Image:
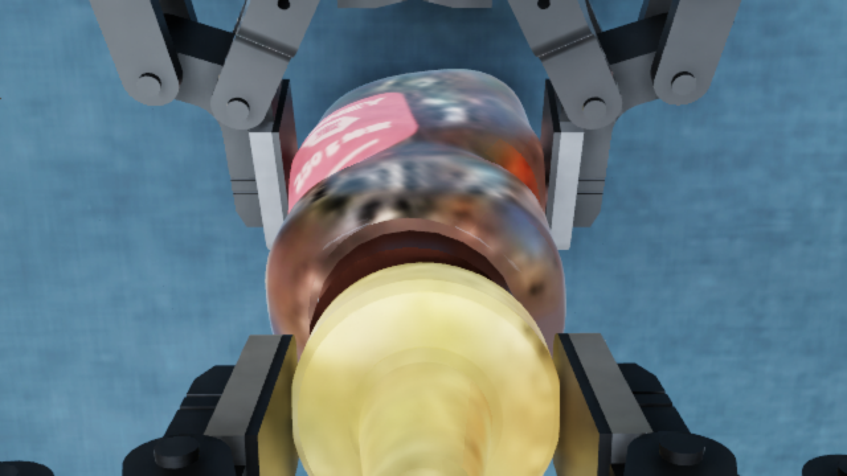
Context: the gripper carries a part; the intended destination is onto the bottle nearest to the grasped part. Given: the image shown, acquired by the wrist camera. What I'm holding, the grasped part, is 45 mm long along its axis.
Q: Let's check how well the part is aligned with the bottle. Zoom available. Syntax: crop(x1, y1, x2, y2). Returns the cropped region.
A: crop(150, 26, 600, 476)
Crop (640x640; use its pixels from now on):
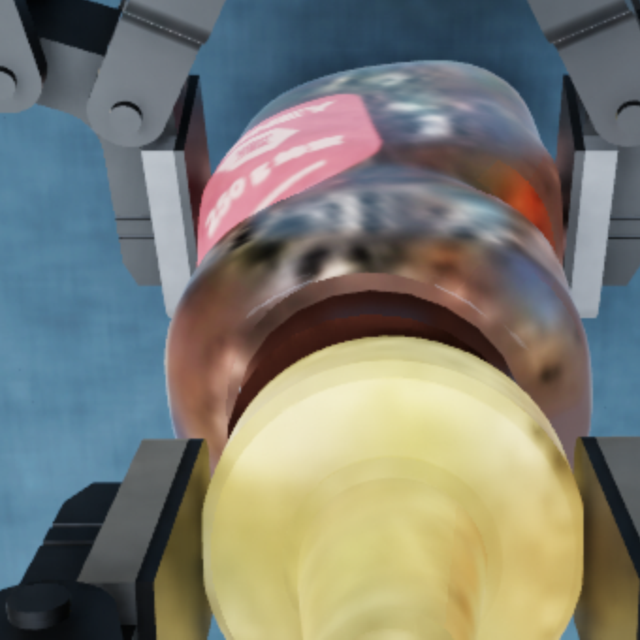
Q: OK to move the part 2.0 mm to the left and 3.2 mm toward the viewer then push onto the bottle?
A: No. Tilt the part's back end 11 deg away from the viewer, pivoting on its leading end. Then make that move, and slide it straight on.
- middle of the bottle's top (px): (376,458)
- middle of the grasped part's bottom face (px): (392,511)
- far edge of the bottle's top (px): (375,591)
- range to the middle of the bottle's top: 16.9 cm
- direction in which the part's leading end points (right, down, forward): [0.00, -0.15, 0.99]
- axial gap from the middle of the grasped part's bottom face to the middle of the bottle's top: 7.6 mm
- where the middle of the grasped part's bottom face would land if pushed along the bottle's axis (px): (392,482)
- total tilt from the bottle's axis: 11 deg
